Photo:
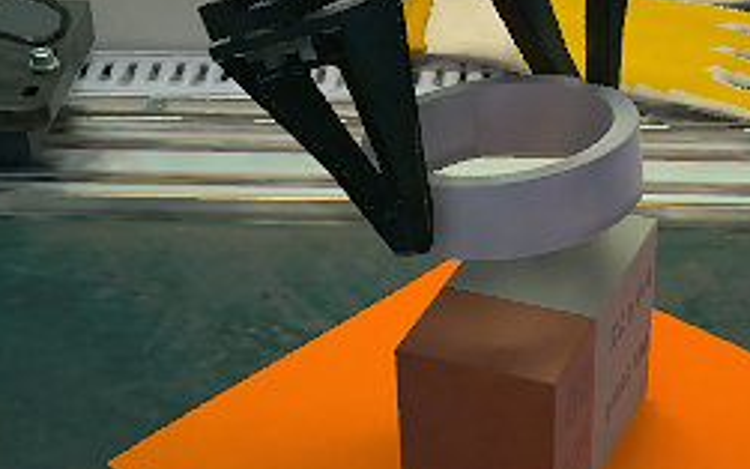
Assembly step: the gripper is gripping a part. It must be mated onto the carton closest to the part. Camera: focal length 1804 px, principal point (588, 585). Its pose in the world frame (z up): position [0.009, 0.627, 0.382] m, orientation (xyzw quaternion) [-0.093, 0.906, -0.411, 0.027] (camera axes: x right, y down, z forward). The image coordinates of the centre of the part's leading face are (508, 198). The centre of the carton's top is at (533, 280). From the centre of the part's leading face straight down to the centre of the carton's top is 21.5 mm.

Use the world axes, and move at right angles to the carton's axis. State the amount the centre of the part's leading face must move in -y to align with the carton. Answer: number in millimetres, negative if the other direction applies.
-11.9

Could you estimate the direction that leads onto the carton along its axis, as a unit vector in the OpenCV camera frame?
[-0.03, 0.75, 0.66]

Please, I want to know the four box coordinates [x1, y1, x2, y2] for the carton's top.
[391, 189, 659, 385]

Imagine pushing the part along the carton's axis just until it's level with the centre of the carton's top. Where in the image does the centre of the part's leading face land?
(508, 257)

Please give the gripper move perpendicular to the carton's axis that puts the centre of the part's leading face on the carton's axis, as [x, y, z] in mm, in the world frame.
[-10.8, 11.9, 0.0]

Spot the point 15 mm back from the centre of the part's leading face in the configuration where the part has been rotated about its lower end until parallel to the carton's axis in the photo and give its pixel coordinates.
(508, 155)

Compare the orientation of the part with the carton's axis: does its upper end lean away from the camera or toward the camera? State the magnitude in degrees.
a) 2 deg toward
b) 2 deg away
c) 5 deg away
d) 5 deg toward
c

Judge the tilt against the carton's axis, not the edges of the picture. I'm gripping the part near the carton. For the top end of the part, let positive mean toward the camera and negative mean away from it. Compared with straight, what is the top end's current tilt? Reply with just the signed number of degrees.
-5

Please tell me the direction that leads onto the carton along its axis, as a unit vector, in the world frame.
[0.00, 0.00, -1.00]

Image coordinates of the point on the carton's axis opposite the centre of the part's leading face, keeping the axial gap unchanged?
(533, 221)

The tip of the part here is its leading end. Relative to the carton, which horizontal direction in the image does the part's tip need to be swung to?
Left

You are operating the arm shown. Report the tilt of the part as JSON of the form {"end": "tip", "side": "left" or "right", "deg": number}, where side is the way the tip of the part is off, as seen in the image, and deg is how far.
{"end": "tip", "side": "right", "deg": 7}

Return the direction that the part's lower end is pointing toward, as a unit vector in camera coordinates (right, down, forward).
[0.09, 0.80, 0.59]

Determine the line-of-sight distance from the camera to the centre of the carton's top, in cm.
58.7 cm

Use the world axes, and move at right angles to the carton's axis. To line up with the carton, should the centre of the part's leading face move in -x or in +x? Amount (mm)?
10.8 mm -x

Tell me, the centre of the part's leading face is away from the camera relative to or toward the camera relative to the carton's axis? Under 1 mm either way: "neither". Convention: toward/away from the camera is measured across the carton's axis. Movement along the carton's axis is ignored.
away

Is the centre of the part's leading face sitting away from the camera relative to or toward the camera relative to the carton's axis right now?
away
